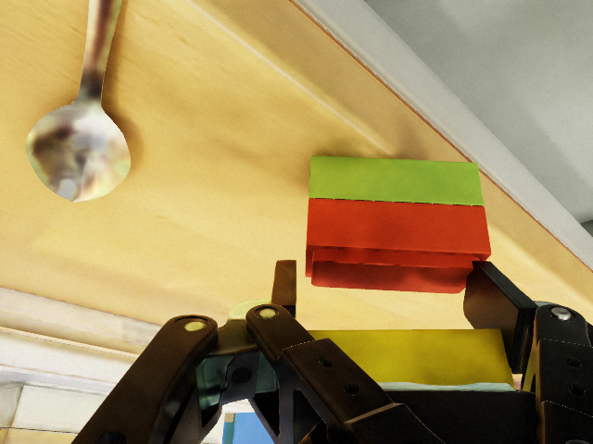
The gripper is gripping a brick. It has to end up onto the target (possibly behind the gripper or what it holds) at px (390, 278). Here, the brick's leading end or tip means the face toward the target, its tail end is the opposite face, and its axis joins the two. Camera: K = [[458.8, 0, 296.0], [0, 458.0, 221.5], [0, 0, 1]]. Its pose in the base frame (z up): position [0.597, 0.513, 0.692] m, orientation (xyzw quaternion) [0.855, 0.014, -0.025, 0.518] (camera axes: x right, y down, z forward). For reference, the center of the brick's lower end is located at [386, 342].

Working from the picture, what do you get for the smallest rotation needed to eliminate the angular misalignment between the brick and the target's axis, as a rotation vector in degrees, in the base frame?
[1, -4, 0]
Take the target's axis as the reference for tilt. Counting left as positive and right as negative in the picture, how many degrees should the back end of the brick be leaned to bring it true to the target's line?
4°
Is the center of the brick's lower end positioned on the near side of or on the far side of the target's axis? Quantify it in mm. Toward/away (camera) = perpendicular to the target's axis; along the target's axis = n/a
near side, 8.2 mm
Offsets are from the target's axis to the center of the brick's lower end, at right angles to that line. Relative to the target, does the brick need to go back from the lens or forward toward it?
Back from the lens, 8.2 mm.
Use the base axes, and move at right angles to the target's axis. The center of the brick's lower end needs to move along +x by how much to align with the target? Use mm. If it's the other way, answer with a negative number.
+3.7
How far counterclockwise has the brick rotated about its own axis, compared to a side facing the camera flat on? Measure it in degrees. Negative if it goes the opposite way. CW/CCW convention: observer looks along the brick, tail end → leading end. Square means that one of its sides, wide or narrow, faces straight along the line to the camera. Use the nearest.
-12
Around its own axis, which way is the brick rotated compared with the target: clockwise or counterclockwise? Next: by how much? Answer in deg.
clockwise, 1°
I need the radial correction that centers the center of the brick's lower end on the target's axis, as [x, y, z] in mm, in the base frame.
[3.7, -7.7, 0.0]
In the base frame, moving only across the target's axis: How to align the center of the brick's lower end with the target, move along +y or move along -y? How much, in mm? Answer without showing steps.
-y, 7.7 mm
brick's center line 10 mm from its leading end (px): [390, 373]
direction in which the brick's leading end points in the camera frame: [-0.01, -0.88, 0.48]
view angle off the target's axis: 69°
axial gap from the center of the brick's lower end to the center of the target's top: 25.2 mm
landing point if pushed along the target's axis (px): [384, 270]
